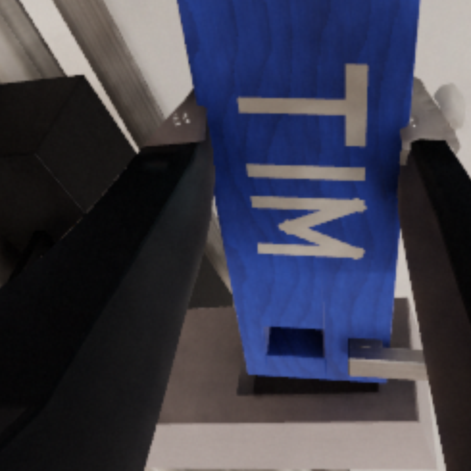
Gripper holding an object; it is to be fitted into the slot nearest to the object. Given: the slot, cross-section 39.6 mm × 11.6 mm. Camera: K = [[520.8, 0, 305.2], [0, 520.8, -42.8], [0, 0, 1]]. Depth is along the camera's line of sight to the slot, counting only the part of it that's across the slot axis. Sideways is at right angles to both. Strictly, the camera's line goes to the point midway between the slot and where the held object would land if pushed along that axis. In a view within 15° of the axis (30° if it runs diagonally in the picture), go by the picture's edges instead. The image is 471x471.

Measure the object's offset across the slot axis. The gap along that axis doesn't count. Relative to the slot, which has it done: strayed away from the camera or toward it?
toward

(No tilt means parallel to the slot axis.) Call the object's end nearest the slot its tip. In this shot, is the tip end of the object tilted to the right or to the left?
It's tilted to the left.

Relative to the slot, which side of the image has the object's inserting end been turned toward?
Left

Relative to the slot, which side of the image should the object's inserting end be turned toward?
Right

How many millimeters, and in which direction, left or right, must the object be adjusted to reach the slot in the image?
3 mm, left

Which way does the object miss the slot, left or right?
right

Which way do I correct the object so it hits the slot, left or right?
left
